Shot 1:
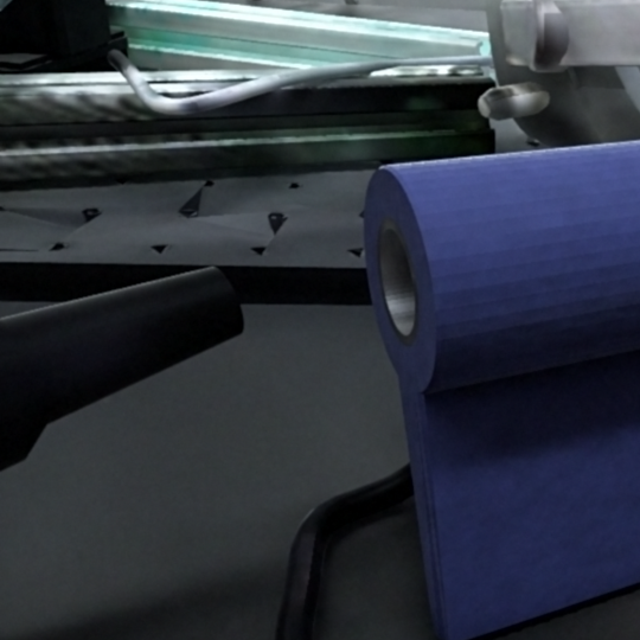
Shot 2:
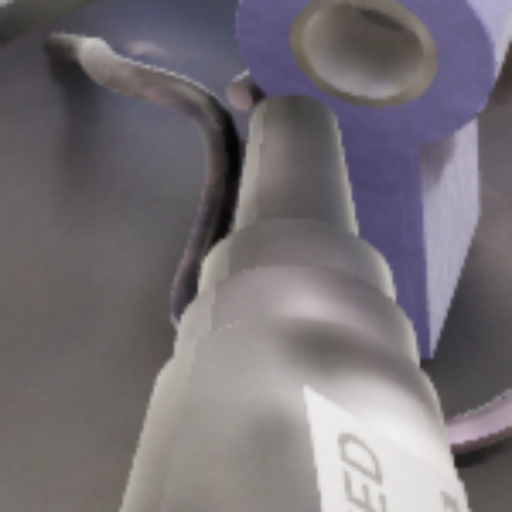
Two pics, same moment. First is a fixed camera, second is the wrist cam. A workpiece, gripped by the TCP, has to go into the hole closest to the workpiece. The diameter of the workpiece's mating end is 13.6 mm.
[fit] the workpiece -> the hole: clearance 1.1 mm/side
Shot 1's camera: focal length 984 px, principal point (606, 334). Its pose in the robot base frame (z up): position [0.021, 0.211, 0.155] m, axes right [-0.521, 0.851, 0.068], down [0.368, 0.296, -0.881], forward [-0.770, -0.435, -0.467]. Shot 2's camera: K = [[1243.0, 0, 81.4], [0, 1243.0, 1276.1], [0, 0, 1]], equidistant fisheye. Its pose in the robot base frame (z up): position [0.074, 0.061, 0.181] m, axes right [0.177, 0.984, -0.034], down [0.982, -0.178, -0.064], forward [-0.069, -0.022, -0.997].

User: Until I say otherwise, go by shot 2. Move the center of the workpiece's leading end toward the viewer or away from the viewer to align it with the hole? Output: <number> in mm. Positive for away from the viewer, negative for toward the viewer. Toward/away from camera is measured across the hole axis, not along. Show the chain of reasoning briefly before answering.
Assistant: Shot 2: leading end at (294, 124), hole at (363, 50)
Shot 1: leading end at (226, 300), hole at (396, 282)
Let g be the gap along the axis, d the offset away from shot 2's camera, and s the offset to the right in shot 2
s ≈ -2.9 mm
In shot 2 it looks 12.6 mm out along the axis: 0.5 g + 0.87 d + 0.01 s = 12.6
In shot 1 it looks 23.2 mm out along the axis: 0.96 g + 0.18 d - 0.2 s = 23.2
Solving: g = 23.4 mm, d = 1.1 mm
=> -1.1

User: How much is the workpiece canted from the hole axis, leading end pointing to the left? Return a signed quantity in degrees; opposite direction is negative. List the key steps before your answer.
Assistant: Leading end at (294, 124)
50 mm back along its center line: (295, 425)
If it were straight, that would be at (162, 370)
The difference has a component of 144.6 px to the right
At about 10.45 px/mm, that's 144.6 / 10.45 = 13.8 mm
Its tail end leans asin(13.8 / 50) = 16° that way, so its leading end points to the left
=> 16

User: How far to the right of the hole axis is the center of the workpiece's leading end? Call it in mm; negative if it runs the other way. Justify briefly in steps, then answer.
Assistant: Leading end at (294, 124), hole at (363, 50)
Gap along the axis ≈ 23.2 mm
Pushed straight in, it lands at (338, 47)
Its miss has a component of 23.3 px to the left
Scale that way ≈ 7.93 px/mm
Offset = 23.3 / 7.93 = 2.9 mm
=> -2.9

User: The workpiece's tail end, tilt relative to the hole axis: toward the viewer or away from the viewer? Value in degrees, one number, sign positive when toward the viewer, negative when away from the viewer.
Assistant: -2
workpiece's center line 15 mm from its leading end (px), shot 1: (116, 341)
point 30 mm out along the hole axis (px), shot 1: (176, 315)
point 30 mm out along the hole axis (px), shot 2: (307, 154)
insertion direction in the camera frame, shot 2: [0.33, -0.94, 0.05]
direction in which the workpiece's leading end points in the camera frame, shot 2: [0.07, -1.00, -0.04]
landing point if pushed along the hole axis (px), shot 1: (390, 276)

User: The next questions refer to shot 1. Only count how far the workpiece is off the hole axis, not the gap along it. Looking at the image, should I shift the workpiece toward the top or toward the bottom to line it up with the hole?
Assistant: Shift it toward the bottom of the image.

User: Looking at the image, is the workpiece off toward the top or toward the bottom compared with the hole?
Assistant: It's off toward the top of the image.
